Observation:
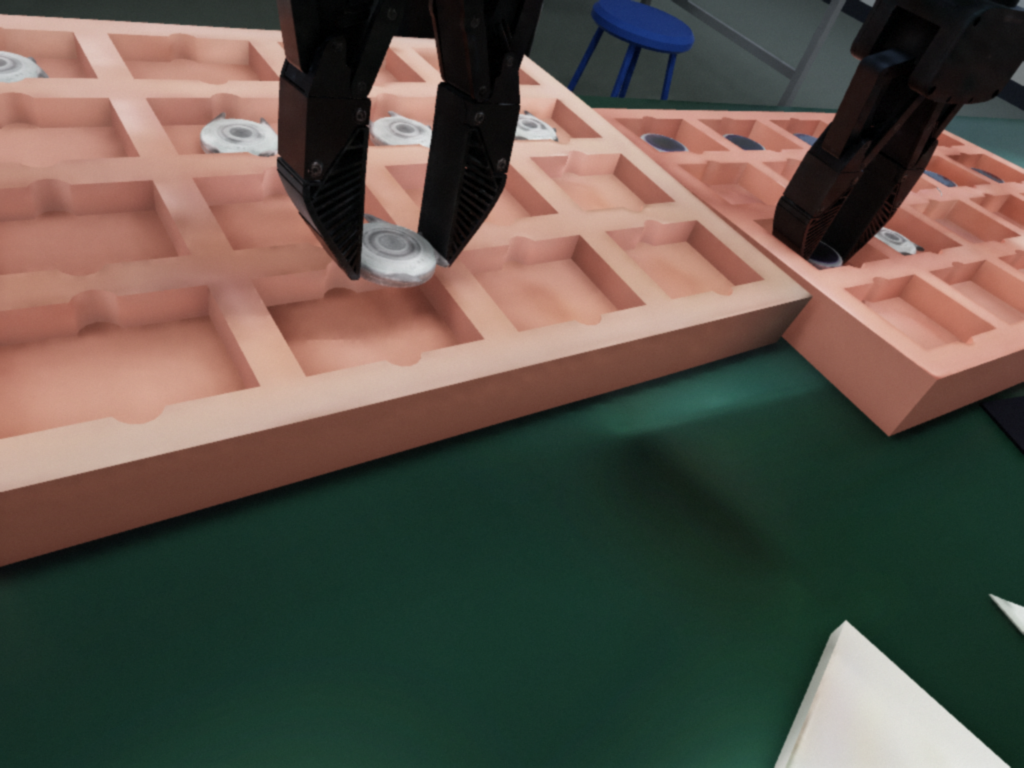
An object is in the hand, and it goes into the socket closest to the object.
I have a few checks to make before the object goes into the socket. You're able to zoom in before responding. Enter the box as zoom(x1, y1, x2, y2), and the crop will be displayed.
zoom(160, 60, 540, 440)
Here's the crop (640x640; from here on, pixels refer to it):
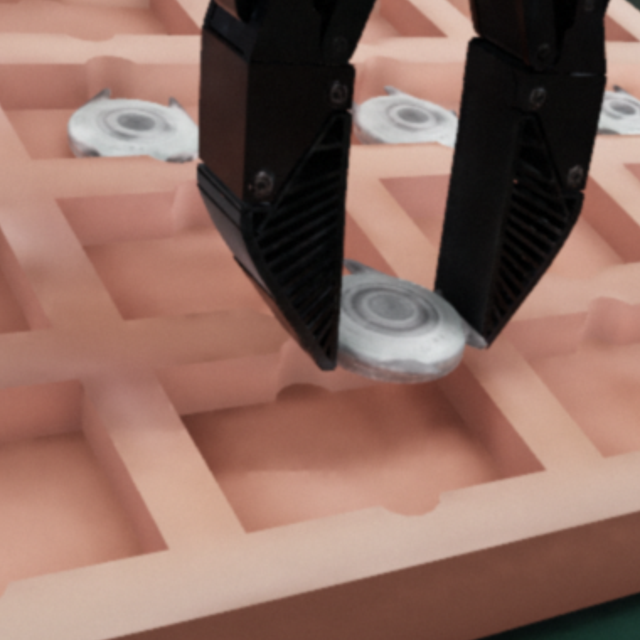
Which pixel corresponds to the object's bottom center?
(384, 340)
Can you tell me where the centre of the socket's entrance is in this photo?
(353, 422)
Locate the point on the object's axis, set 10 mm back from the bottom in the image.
(390, 308)
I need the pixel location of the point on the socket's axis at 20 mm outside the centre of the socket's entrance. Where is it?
(362, 358)
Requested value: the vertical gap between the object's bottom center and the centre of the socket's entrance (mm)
10 mm
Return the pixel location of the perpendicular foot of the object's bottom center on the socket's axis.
(357, 392)
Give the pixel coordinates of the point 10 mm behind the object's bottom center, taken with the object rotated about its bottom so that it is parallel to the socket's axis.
(388, 309)
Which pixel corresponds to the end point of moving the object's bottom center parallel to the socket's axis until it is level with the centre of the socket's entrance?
(379, 370)
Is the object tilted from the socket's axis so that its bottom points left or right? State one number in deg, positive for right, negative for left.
-2
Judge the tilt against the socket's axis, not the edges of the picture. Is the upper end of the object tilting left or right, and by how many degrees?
Right, 2 degrees
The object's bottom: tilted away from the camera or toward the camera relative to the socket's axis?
Toward
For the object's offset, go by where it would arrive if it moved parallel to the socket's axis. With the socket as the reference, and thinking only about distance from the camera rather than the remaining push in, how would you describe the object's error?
Further from the camera than the target
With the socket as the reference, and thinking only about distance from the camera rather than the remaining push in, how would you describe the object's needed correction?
Closer to the camera
